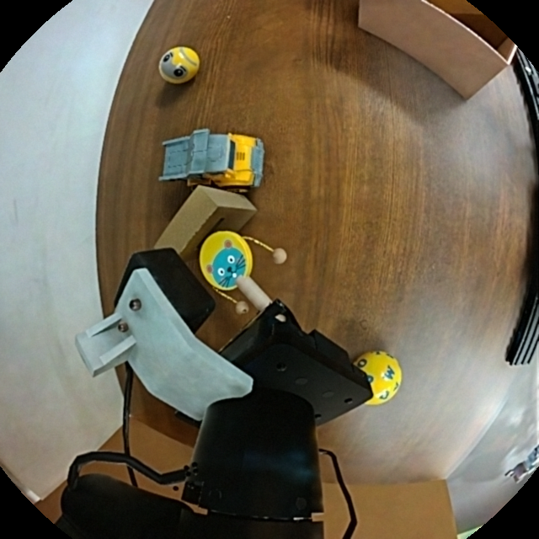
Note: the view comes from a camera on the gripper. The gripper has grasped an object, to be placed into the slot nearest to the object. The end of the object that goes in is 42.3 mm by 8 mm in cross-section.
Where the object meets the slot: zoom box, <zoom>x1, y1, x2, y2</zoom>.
<zoom>130, 200, 280, 350</zoom>
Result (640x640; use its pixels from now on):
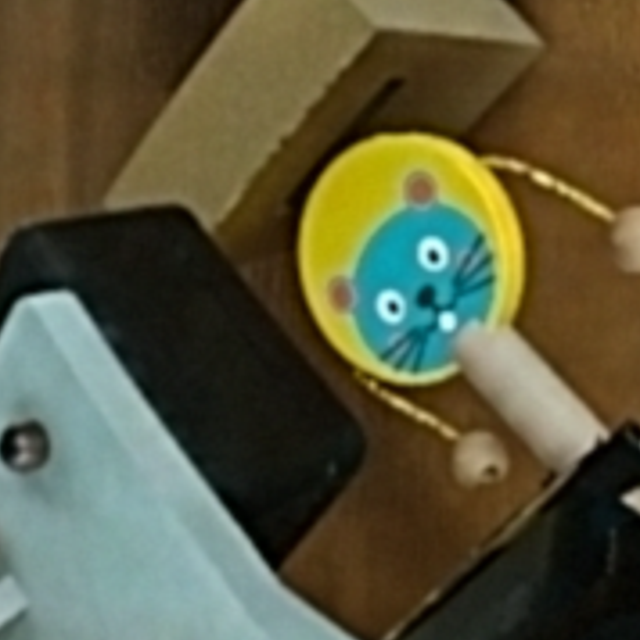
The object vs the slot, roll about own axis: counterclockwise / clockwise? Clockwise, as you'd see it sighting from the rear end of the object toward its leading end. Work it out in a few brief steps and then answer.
Across its leading end, its midline runs from (311, 204) to (351, 146)
Matched to the slot, that would run from (309, 204) to (353, 146)
So it's rolled about 3° counterclockwise
Final answer: counterclockwise
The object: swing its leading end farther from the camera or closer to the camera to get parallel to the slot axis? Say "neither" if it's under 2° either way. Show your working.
If it were straight, the object would be seen about 73° from end-on
It's seen about 65° from end-on
Its rear end leans 73 - 65 = 8° closer to the camera, so its leading end points farther from the camera
Final answer: closer
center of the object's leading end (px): (330, 175)
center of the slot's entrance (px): (337, 148)
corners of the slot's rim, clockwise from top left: (389, 78), (408, 78), (292, 211), (271, 216)
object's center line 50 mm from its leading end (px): (482, 344)
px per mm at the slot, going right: 4.6
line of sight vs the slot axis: 72°
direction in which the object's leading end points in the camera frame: [-0.68, -0.71, 0.16]
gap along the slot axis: 4.5 mm
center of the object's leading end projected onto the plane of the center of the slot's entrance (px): (318, 161)
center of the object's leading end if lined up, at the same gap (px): (350, 162)
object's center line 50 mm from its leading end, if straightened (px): (483, 350)
